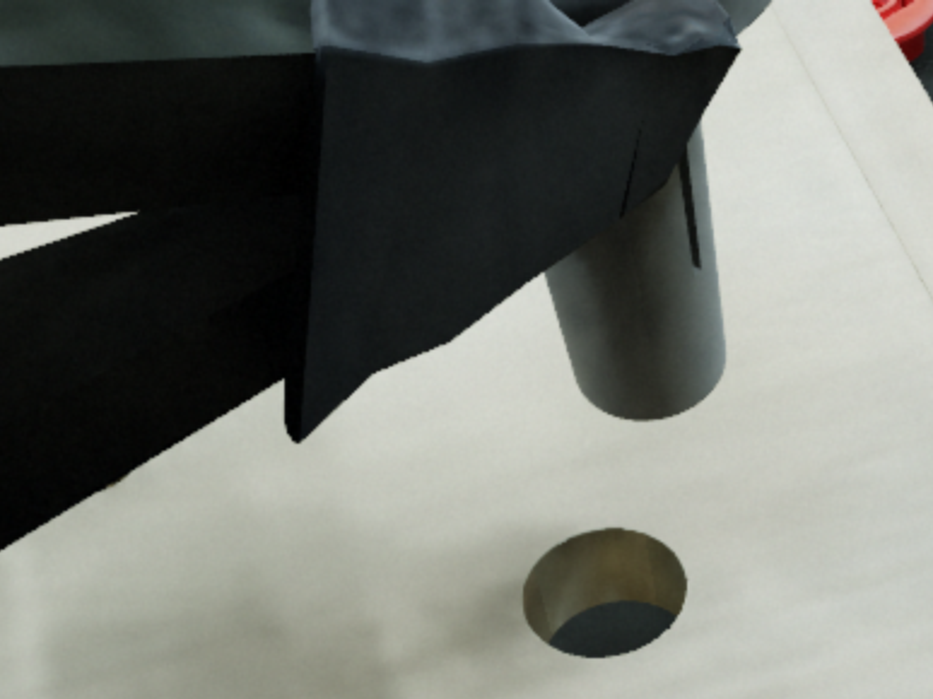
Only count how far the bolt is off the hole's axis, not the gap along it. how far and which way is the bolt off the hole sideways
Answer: 8 mm right

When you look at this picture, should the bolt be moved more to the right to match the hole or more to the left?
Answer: left

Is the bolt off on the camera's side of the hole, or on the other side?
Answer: the other side

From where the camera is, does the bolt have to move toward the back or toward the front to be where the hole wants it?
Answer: front

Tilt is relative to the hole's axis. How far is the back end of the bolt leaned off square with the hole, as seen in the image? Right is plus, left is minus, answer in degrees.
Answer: -2°

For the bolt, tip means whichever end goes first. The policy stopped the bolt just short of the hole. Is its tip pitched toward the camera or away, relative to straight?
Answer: Its tip is pitched away from the camera.

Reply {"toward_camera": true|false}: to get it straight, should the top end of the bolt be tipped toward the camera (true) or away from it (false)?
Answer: {"toward_camera": false}
